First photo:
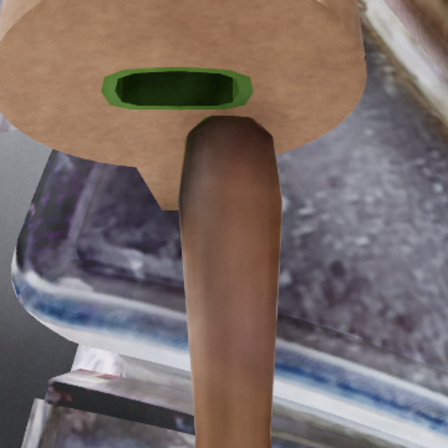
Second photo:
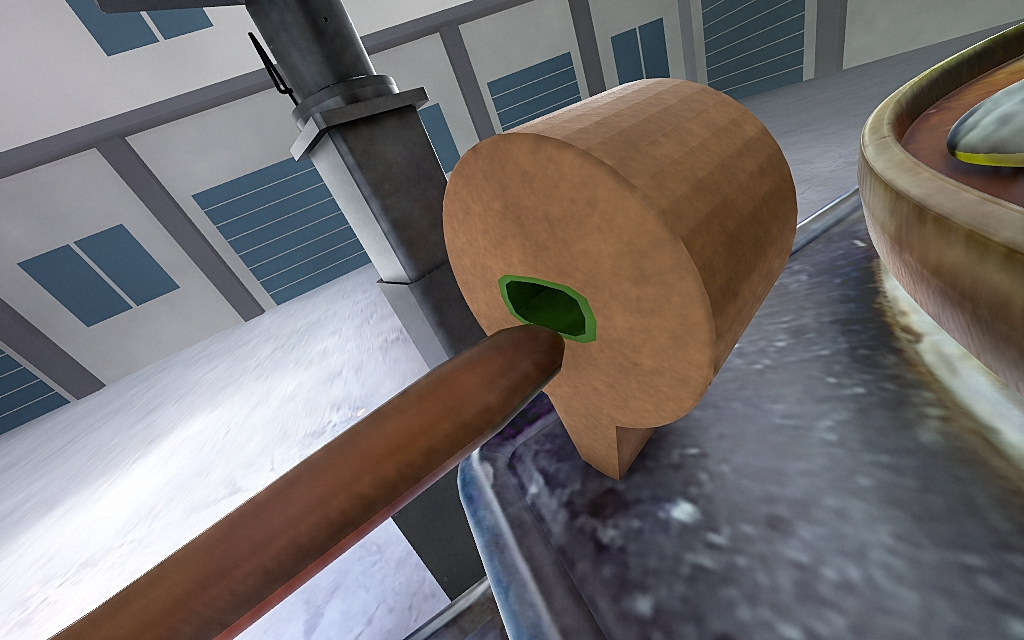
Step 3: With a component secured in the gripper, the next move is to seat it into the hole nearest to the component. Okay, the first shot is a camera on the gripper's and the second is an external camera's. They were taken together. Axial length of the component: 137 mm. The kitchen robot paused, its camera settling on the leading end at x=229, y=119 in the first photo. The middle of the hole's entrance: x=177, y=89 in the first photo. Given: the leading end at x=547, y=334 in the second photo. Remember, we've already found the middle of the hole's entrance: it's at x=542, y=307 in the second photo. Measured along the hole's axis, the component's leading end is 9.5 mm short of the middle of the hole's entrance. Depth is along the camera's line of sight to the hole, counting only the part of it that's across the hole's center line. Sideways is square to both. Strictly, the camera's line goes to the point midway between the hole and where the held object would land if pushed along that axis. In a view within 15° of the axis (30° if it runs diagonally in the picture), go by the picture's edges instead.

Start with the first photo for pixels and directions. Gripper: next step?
Tilt the component's back end 5 degrees away from the camera, pivoting on its leading end. Shift the component 10.6 mm left. Then guide it straight in.
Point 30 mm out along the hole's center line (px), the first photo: x=175, y=203
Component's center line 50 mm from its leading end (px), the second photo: x=296, y=520
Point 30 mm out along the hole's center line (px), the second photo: x=447, y=384
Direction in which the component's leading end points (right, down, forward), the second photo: [0.72, -0.47, 0.51]
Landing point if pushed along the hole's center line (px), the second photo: x=575, y=309
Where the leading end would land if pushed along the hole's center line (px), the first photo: x=229, y=86
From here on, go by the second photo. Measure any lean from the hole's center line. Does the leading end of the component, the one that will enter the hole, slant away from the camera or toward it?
away
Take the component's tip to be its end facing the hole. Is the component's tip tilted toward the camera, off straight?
No.
